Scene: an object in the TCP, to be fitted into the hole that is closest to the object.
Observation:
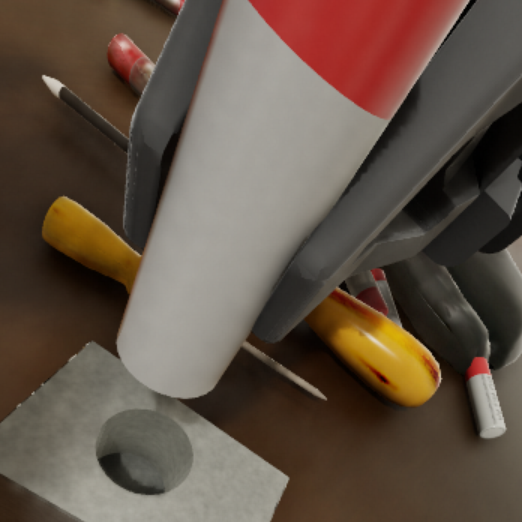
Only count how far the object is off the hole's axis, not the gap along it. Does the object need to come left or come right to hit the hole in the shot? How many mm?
Right, 3 mm

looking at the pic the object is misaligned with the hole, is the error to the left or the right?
to the left

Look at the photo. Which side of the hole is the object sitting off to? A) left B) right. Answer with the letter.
A

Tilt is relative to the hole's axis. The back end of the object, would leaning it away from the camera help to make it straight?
No
